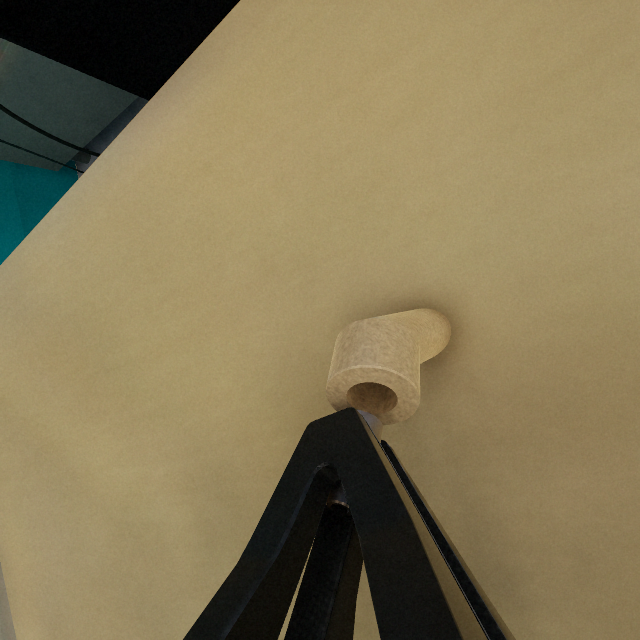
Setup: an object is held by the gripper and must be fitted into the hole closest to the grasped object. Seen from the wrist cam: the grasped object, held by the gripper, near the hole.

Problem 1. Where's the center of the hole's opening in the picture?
x=371, y=398
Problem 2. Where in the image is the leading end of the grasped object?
x=361, y=420
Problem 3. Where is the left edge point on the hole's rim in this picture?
x=346, y=394
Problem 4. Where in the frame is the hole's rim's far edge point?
x=369, y=413
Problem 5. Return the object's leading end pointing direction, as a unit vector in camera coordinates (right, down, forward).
[0.28, -0.68, 0.68]
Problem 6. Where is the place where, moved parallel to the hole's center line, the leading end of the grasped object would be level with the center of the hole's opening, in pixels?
x=362, y=412
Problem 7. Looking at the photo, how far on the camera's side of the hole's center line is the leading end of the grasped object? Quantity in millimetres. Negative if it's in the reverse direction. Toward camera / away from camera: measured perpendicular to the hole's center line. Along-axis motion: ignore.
-6.6
